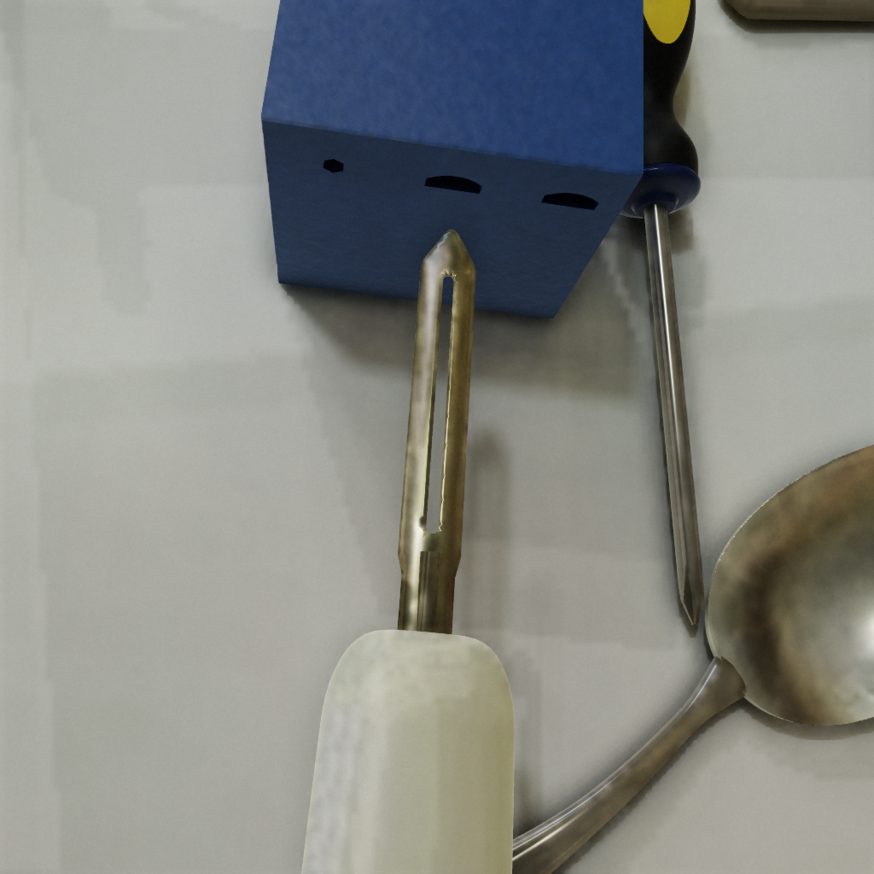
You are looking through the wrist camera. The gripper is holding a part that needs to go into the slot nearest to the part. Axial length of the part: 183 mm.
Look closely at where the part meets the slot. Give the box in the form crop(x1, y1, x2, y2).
crop(290, 80, 590, 380)
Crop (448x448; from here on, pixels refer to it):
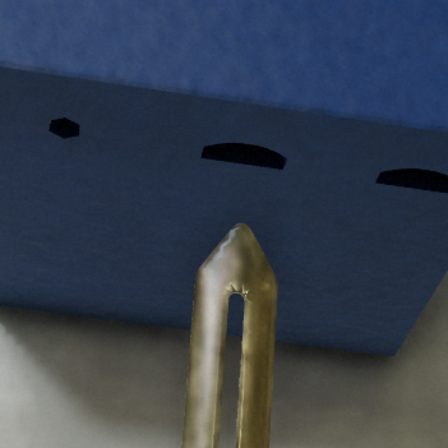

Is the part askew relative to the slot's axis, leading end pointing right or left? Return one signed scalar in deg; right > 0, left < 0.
0

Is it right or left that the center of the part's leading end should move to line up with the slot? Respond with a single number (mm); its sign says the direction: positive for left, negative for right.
0.3

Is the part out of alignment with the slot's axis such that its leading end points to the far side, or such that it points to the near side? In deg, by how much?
0°

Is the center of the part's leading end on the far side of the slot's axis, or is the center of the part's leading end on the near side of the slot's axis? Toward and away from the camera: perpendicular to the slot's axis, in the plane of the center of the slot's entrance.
near side

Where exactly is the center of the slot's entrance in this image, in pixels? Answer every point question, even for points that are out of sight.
(244, 154)

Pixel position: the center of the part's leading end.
(241, 224)

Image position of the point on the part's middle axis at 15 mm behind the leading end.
(233, 338)

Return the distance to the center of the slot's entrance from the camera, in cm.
16.0 cm

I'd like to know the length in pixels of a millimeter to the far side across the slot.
4.8

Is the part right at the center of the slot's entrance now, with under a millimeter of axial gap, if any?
no

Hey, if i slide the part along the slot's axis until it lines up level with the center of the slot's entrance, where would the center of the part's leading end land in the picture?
(248, 140)

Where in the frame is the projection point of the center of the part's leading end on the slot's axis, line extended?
(238, 236)
